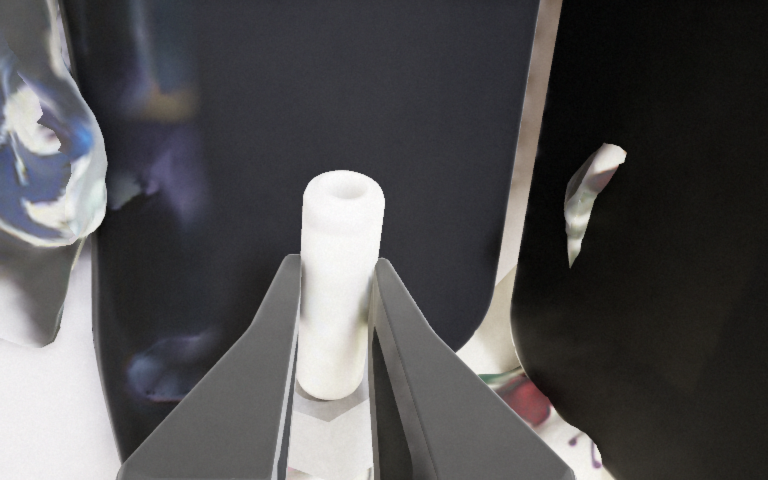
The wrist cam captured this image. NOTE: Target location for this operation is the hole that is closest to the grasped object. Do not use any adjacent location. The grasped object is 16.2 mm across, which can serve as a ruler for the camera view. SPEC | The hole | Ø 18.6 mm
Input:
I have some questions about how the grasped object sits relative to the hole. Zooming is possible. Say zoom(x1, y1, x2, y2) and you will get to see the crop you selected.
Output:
zoom(160, 150, 490, 480)
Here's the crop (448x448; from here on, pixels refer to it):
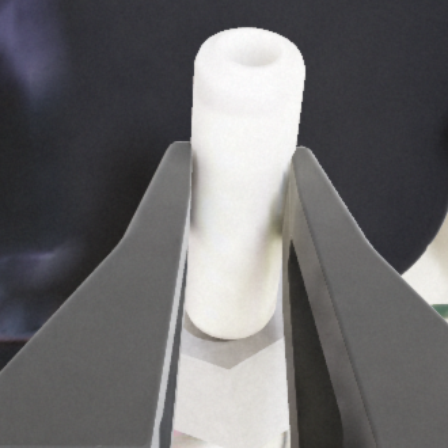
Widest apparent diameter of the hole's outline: 102 px
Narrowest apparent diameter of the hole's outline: 76 px
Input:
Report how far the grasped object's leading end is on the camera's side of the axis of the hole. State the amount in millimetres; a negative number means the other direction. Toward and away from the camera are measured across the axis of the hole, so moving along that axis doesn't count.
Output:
5
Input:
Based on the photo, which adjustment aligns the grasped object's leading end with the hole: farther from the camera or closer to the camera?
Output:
Farther
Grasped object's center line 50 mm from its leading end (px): [247, 92]
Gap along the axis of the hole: 3 mm
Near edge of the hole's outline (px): [233, 340]
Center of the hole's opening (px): [226, 301]
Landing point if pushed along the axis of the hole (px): [230, 320]
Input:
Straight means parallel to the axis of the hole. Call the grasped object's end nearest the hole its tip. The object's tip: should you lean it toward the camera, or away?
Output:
toward
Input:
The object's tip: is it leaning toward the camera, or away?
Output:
away
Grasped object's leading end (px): [229, 311]
